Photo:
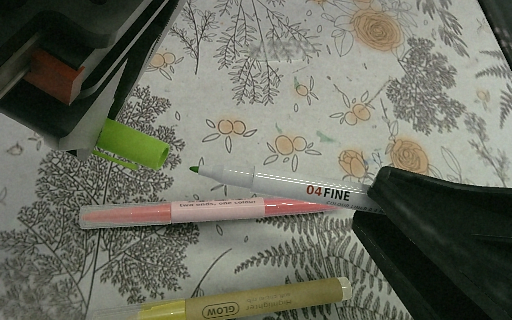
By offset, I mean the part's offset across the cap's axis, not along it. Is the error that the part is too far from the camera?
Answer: No
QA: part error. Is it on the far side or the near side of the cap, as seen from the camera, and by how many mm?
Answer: Near side, 3.4 mm
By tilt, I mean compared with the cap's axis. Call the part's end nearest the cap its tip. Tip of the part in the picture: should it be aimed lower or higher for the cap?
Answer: higher
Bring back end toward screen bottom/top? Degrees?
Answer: Toward screen bottom, 14°
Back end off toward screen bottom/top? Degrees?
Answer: Toward screen top, 14°
